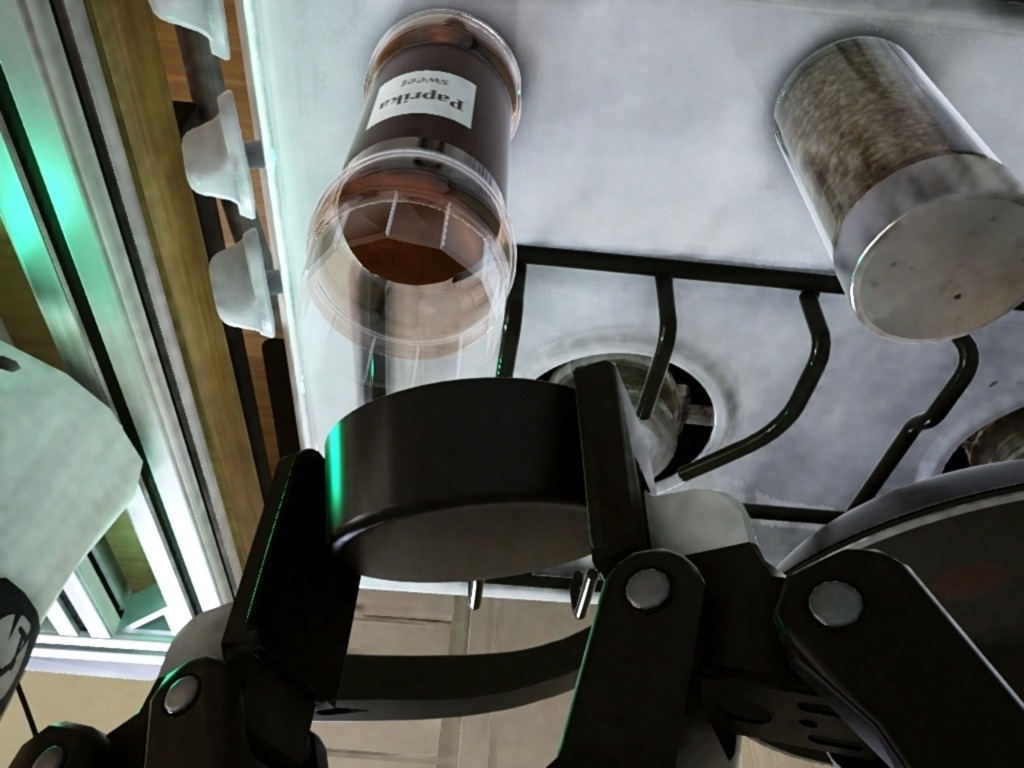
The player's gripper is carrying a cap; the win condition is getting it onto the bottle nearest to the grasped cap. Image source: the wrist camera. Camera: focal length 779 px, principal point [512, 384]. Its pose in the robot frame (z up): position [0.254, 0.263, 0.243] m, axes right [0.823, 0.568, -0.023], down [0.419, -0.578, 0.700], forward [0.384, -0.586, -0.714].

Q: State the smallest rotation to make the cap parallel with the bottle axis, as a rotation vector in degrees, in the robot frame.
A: [-11, -17, 0]

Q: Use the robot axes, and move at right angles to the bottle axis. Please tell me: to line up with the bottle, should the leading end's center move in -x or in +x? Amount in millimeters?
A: -x, 13 mm

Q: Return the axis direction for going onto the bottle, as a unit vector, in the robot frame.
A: [0.00, 0.00, -1.00]

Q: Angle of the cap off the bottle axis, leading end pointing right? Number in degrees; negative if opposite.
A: -10.6

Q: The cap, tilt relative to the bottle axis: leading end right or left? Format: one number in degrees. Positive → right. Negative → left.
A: -10.6

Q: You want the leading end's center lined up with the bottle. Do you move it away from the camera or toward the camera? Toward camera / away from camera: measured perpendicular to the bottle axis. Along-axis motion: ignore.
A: away

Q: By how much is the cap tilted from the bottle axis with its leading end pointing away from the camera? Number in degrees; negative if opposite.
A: -17.3

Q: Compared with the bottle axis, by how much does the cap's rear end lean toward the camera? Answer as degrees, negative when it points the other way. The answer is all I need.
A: -17.3

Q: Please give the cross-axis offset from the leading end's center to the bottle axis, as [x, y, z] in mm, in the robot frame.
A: [-12.6, -12.4, 0.0]

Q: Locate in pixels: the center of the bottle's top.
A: [399, 319]

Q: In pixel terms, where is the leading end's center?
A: [470, 442]

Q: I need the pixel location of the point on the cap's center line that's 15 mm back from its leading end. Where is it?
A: [478, 525]

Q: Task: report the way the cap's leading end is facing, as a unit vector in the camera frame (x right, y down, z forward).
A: [-0.11, -0.89, 0.45]

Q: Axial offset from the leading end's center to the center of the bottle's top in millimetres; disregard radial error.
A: 37 mm

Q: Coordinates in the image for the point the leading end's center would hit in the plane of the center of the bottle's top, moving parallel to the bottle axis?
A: [481, 309]

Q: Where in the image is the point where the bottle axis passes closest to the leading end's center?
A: [373, 452]

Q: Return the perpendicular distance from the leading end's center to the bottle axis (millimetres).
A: 18 mm
